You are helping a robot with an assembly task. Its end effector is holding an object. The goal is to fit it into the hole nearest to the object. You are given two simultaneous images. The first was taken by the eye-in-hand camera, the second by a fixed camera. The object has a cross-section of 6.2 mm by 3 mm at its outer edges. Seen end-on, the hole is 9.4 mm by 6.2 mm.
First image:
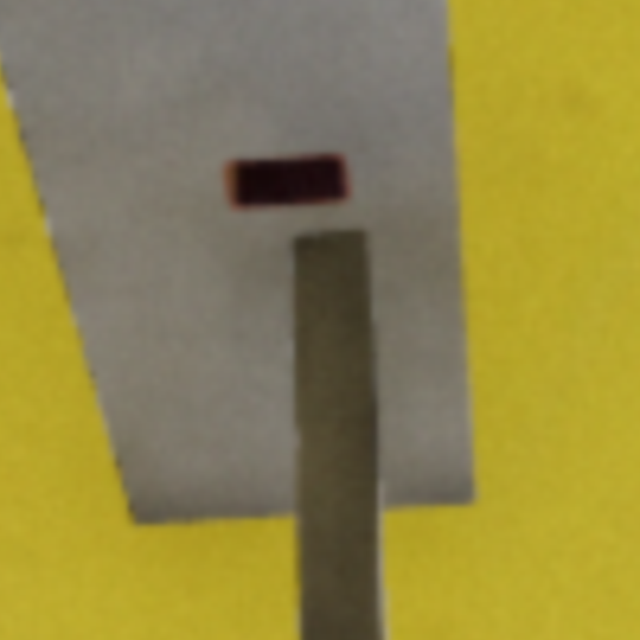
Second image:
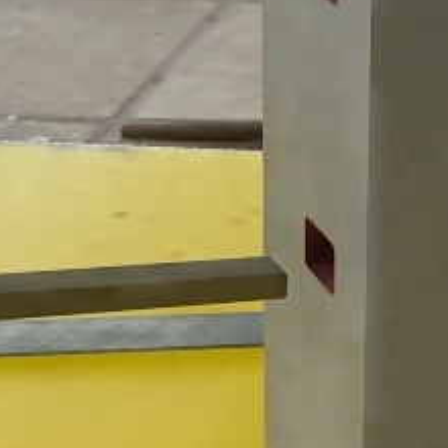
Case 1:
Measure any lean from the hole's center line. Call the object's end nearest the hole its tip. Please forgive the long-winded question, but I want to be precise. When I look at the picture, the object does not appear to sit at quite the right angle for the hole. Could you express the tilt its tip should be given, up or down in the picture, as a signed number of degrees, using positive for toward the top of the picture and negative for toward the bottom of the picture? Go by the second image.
+4°

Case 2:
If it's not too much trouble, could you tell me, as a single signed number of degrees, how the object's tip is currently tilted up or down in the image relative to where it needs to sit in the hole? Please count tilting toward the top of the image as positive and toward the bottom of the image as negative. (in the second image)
-4°

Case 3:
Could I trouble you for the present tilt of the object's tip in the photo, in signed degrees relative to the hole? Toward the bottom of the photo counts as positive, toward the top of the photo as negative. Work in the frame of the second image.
+4°

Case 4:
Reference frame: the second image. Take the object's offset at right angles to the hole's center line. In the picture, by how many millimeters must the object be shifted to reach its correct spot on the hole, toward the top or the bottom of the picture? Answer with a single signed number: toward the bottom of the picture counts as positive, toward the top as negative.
-1.7 mm

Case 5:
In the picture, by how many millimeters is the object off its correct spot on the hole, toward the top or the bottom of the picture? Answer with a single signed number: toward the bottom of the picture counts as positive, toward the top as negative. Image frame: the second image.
+1.7 mm

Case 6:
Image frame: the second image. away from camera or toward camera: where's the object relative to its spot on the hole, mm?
toward camera, 3.0 mm

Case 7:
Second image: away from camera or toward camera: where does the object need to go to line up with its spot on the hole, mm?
away from camera, 3.0 mm
